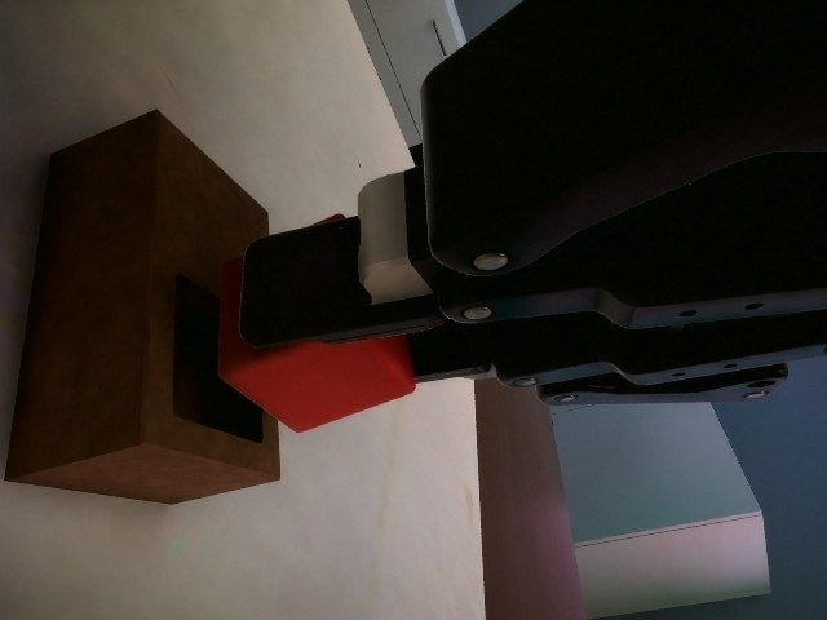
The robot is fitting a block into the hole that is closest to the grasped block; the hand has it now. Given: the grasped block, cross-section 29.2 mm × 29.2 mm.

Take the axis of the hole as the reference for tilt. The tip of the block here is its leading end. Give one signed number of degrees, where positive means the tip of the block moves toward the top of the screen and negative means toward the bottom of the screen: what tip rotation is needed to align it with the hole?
5
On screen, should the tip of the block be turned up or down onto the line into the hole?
up
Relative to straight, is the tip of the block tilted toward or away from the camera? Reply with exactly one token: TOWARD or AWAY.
TOWARD
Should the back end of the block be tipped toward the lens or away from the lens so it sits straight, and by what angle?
Toward the lens, 3°
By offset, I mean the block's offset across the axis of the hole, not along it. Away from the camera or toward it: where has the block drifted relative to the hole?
Away from it
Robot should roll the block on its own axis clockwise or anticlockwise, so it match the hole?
anticlockwise
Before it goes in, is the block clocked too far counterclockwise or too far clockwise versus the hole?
clockwise
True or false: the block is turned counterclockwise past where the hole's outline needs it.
False
